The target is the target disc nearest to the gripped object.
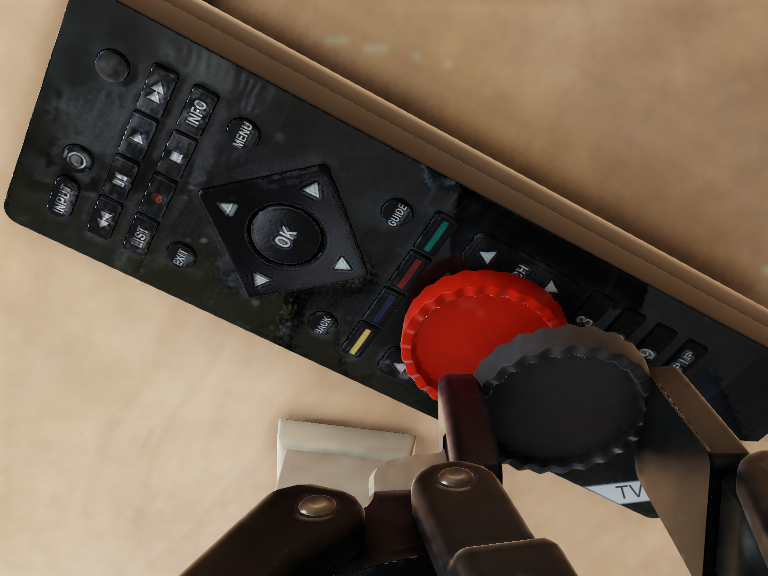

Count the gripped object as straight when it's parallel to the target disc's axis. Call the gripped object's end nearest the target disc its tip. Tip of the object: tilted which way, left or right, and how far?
7° to the left
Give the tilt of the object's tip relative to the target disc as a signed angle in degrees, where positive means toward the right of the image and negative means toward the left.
-7°
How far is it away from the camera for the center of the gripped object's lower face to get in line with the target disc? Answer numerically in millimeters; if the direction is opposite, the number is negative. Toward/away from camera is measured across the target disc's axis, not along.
2.5
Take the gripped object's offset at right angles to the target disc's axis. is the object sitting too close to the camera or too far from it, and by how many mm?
too close to the camera, 2.5 mm
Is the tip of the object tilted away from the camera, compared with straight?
No
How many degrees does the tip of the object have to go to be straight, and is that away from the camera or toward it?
3°, away from the camera
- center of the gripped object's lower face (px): (556, 389)
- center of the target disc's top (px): (484, 354)
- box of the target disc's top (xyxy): [400, 287, 570, 414]
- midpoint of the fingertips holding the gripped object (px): (555, 418)
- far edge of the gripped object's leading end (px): (554, 448)
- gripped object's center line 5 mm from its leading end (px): (560, 410)
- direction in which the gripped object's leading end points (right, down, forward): [-0.02, -0.65, 0.76]
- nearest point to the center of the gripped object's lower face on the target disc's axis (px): (482, 399)
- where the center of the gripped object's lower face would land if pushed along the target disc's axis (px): (553, 344)
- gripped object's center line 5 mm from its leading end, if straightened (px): (557, 409)
